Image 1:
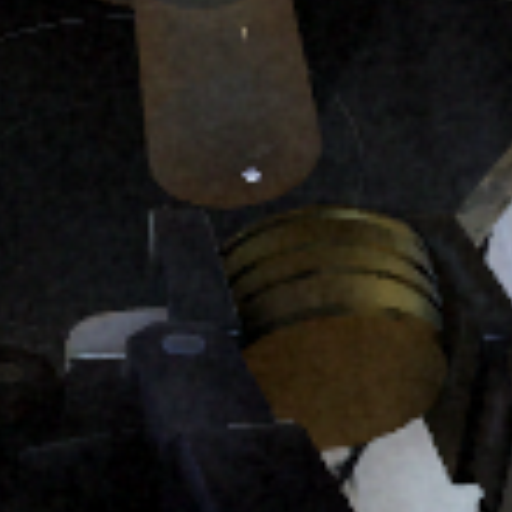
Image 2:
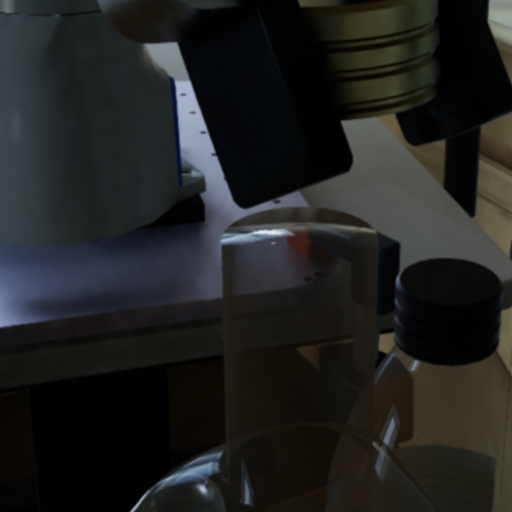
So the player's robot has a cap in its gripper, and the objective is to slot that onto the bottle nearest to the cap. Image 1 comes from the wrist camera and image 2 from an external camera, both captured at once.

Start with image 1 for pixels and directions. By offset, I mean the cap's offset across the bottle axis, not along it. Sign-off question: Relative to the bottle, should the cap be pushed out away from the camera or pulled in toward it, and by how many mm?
In toward the camera, 2 mm
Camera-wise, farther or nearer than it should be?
Farther
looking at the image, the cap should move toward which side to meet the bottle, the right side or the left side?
the left side
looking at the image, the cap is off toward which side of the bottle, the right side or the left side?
the right side
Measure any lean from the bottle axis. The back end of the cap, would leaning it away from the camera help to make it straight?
Yes
